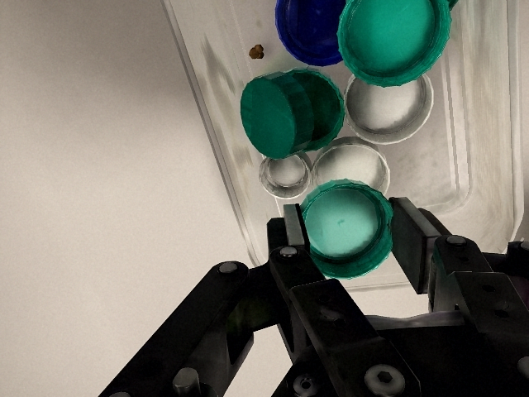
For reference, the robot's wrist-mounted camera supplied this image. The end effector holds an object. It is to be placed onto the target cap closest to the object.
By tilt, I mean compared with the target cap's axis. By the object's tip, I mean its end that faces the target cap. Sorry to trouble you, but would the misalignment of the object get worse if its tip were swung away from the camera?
Yes
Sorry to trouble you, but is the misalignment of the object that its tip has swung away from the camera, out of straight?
Yes
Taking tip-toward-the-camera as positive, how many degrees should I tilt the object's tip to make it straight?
11 degrees
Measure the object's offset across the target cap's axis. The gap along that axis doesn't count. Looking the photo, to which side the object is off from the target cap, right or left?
Left
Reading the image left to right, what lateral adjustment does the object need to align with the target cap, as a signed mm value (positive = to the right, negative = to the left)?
+3.7 mm
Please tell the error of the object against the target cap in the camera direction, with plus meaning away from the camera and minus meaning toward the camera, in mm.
+2.0 mm
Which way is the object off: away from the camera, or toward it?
away
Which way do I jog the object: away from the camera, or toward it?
toward
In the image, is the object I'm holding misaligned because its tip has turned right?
No
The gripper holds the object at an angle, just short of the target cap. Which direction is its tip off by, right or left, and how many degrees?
Left, 12 degrees
